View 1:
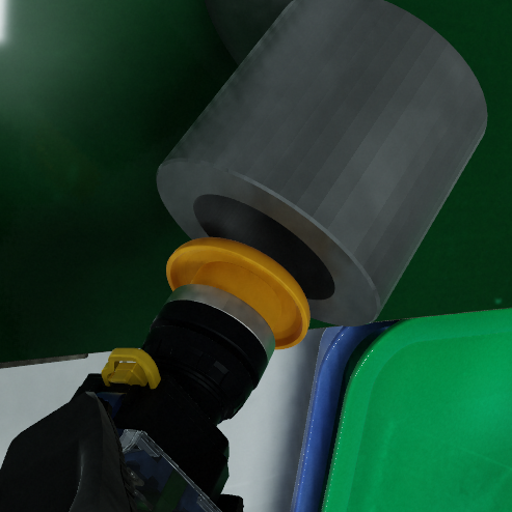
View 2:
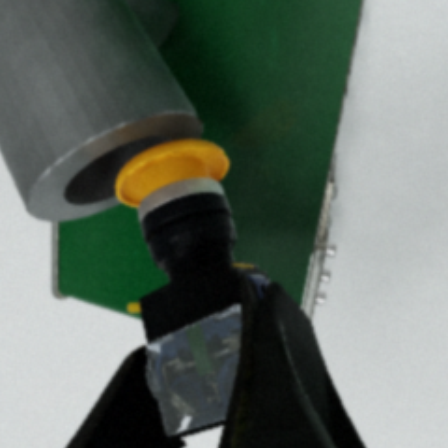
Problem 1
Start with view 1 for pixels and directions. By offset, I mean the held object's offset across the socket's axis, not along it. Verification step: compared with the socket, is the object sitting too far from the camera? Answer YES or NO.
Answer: YES
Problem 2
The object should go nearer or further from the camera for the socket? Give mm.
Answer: Nearer, 15.3 mm.
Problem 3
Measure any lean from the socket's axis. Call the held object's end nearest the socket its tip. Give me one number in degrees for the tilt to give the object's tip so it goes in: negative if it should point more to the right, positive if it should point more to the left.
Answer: -5°
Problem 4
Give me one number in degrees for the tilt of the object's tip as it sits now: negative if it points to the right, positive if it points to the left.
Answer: +5°
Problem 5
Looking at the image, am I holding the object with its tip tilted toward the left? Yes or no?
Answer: Yes
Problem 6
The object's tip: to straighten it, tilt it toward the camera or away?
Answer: Toward, by 15°.
